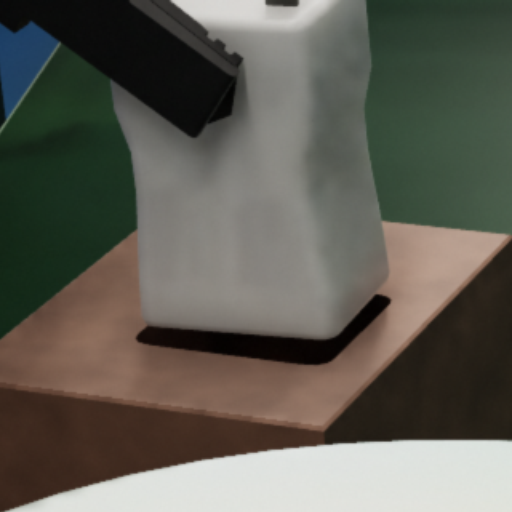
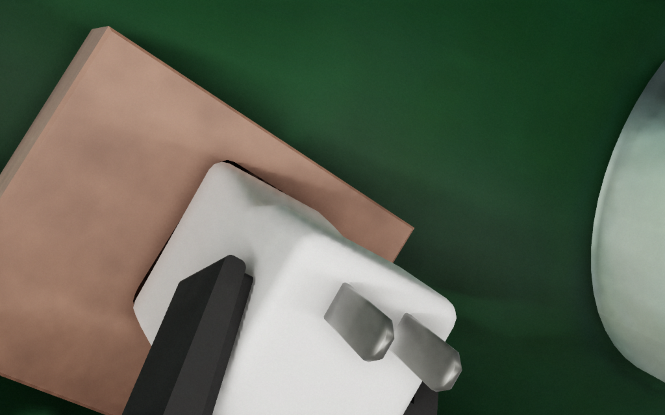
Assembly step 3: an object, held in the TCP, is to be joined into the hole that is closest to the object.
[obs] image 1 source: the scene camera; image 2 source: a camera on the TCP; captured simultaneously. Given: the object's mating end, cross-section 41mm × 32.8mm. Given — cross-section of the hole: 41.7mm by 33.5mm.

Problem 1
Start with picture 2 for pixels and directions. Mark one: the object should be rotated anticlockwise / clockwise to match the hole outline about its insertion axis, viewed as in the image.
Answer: clockwise
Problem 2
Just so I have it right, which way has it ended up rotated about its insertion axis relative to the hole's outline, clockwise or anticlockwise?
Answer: Anticlockwise
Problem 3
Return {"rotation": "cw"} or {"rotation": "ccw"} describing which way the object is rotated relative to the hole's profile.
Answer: {"rotation": "ccw"}
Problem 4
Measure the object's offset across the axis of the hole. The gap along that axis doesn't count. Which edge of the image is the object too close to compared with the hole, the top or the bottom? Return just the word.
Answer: top
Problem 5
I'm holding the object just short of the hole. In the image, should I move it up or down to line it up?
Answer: down
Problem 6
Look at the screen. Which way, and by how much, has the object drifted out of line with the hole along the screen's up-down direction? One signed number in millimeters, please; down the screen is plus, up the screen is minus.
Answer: -1.1 mm
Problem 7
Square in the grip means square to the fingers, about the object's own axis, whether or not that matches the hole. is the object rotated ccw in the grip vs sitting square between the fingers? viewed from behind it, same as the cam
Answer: yes
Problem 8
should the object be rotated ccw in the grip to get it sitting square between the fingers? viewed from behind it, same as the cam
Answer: no
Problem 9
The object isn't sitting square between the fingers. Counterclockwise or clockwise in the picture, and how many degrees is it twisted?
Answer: Counterclockwise, 2°
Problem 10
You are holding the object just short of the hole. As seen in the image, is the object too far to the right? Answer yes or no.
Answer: No
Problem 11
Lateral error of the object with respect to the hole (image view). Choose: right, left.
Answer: Left
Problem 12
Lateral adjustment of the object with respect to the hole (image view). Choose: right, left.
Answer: Right
